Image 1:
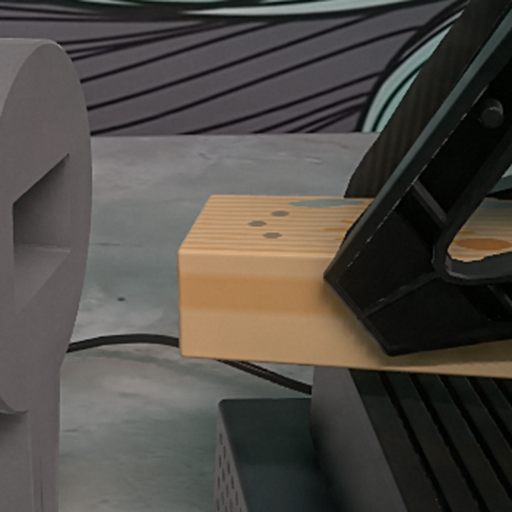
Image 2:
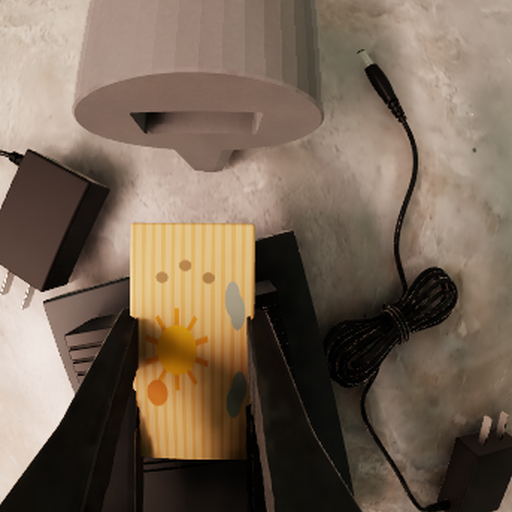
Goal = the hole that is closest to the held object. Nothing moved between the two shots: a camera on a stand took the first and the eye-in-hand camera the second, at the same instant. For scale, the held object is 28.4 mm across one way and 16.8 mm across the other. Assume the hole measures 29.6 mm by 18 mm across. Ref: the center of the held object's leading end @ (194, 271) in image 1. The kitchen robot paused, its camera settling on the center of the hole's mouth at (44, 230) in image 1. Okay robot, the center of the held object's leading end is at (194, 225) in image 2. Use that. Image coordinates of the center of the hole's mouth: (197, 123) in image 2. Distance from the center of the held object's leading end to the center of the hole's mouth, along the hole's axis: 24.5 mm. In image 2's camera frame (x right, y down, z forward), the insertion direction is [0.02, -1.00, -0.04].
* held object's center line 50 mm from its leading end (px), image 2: (194, 418)
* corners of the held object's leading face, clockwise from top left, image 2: (130, 222), (255, 223), (249, 228), (144, 227)
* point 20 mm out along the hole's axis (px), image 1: (167, 240)
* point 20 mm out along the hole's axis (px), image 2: (195, 205)
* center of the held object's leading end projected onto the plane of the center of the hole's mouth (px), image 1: (43, 258)
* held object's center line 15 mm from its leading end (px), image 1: (295, 275)
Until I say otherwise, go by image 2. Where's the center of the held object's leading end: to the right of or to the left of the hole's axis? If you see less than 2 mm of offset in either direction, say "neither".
neither
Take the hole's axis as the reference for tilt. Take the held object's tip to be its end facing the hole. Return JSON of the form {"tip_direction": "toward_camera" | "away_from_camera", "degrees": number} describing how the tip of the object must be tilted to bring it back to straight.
{"tip_direction": "toward_camera", "degrees": 3}
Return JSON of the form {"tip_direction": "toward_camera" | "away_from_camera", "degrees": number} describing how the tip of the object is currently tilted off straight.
{"tip_direction": "away_from_camera", "degrees": 3}
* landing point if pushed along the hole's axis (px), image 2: (197, 128)
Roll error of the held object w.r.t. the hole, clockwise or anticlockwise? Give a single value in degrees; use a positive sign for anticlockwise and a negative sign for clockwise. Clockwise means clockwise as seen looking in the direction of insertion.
-1
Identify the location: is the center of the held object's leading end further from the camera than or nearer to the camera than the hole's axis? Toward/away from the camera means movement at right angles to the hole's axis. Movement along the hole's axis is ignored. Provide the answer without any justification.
further
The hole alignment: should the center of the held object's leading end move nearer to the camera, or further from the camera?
nearer
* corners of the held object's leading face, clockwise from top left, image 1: (209, 193), (210, 289), (178, 359), (175, 249)
